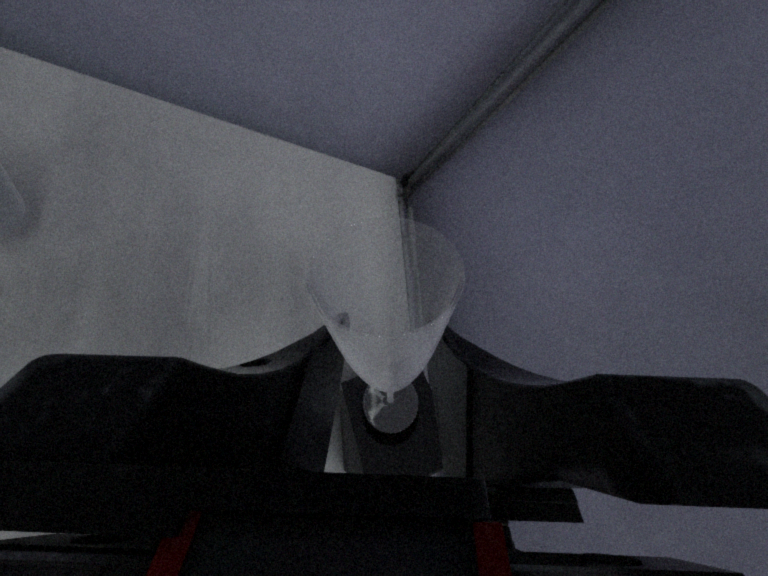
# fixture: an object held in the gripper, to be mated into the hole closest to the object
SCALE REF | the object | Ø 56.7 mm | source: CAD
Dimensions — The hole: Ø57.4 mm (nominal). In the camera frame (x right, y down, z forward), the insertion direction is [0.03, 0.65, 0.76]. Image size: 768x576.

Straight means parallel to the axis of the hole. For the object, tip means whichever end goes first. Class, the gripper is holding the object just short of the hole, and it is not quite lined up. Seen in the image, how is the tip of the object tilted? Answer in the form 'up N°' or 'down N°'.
up 3°
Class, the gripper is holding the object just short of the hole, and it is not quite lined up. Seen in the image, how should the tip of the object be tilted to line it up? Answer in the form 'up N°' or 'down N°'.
down 3°
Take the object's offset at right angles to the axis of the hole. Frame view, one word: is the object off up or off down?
up
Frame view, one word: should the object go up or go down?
down
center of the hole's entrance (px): (390,411)
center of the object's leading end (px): (390,401)
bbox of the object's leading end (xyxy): [362, 373, 418, 433]
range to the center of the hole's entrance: 27.6 cm
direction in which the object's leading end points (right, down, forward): [0.03, 0.60, 0.80]
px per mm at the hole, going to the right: 1.0
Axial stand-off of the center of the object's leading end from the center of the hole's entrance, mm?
Can't tell exactly when looking along the axis: probably 0 to 13 mm. A side view would settle it.
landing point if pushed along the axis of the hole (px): (390,402)
